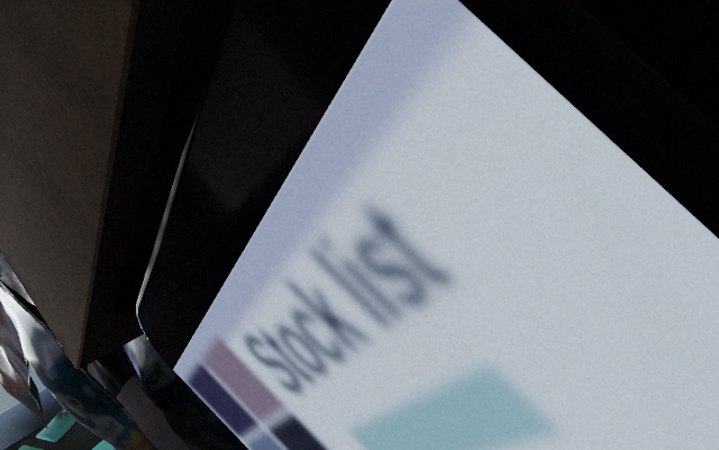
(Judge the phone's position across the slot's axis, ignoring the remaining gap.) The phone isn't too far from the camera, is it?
No, it isn't.
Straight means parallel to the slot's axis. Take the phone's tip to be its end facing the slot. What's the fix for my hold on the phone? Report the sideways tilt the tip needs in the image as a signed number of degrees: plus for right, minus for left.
7°
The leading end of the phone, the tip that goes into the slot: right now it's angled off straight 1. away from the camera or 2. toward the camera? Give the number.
2
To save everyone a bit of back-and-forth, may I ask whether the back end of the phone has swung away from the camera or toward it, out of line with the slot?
Away
